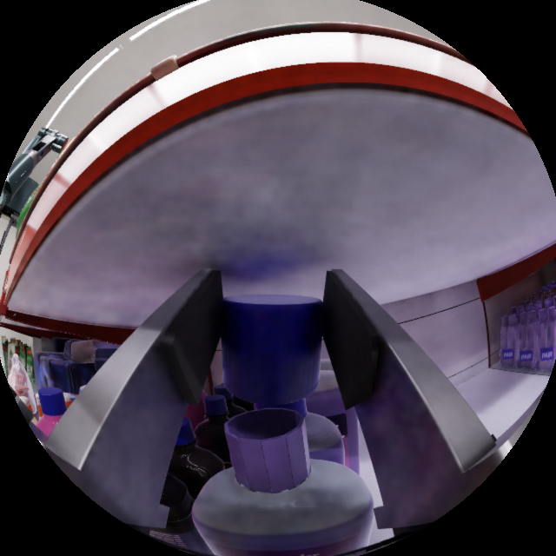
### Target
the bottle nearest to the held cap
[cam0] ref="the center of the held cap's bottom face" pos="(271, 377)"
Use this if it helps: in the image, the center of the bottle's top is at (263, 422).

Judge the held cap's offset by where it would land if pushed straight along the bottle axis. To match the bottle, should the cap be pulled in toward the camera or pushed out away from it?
Pulled in

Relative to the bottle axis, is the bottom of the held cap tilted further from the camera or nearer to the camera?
further

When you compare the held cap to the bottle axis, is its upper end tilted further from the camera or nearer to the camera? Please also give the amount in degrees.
nearer, 16°

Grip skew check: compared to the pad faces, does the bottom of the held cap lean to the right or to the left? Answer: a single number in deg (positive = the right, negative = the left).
0

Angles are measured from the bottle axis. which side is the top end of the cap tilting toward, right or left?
right

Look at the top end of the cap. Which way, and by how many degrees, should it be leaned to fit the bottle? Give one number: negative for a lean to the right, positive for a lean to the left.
+7°
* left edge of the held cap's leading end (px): (222, 377)
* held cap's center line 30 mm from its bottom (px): (271, 306)
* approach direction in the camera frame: [0.13, 0.95, -0.27]
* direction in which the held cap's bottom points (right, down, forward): [-0.02, 1.00, 0.00]
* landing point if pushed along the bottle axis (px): (277, 418)
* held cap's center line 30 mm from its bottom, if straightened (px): (261, 306)
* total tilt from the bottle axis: 18°
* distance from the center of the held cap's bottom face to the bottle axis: 6.2 mm
